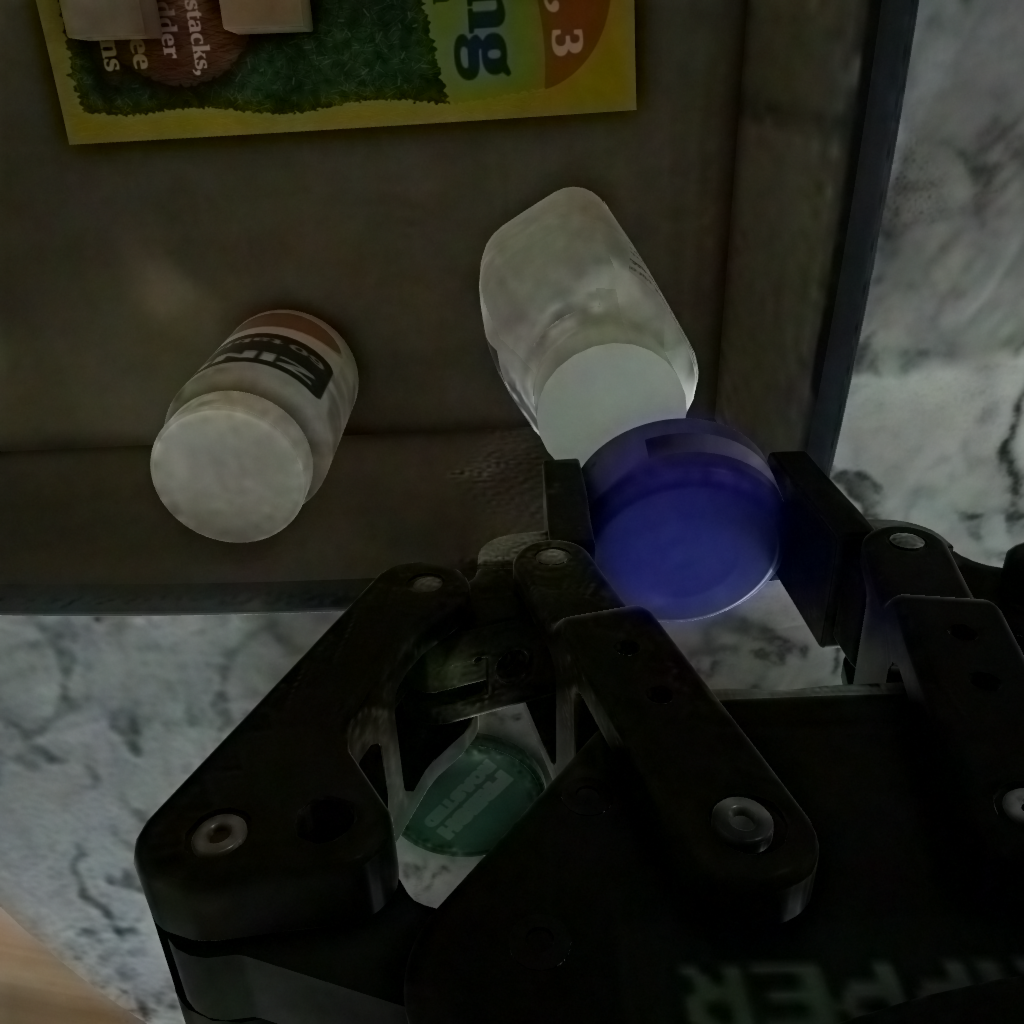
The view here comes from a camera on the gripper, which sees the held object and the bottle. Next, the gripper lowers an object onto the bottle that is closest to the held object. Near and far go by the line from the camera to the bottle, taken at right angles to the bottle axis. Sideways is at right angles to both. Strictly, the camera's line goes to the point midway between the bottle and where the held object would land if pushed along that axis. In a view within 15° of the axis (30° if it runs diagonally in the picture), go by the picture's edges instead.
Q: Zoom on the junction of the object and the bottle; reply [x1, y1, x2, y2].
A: [440, 230, 880, 670]
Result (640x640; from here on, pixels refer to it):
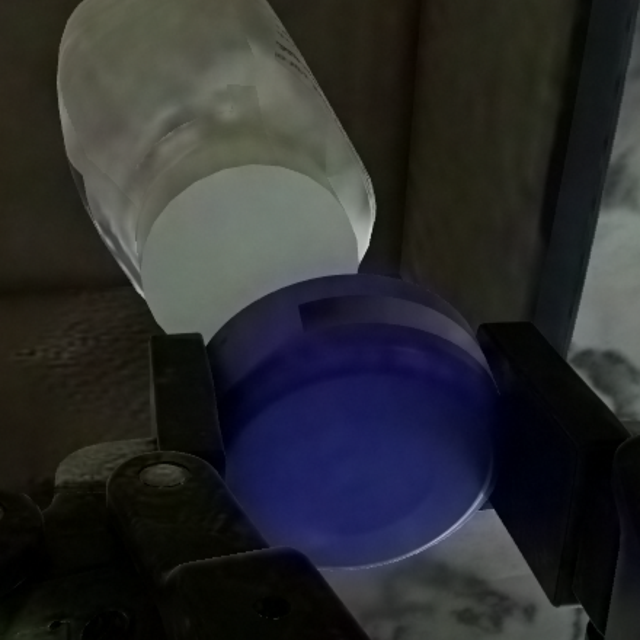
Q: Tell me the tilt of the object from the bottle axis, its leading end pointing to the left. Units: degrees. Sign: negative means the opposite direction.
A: -5
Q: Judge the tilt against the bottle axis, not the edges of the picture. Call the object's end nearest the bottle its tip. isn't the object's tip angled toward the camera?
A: yes
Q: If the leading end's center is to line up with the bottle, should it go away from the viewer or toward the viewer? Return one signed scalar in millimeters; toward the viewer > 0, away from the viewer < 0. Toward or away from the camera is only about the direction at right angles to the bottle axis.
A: 3
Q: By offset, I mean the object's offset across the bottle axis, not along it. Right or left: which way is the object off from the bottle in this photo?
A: It's off to the right.
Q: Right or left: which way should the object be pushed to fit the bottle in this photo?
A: It should be pushed to the left.
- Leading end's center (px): (333,390)
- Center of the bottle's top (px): (249,269)
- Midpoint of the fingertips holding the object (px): (333,388)
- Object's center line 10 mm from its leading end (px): (345,437)
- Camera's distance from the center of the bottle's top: 20.8 cm
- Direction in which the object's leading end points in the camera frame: [-0.01, -0.64, 0.77]
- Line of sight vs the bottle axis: 23°
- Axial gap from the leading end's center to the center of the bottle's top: 41 mm
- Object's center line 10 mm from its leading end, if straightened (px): (347,425)
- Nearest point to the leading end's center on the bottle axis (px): (287,383)
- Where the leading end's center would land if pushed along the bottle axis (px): (287,275)
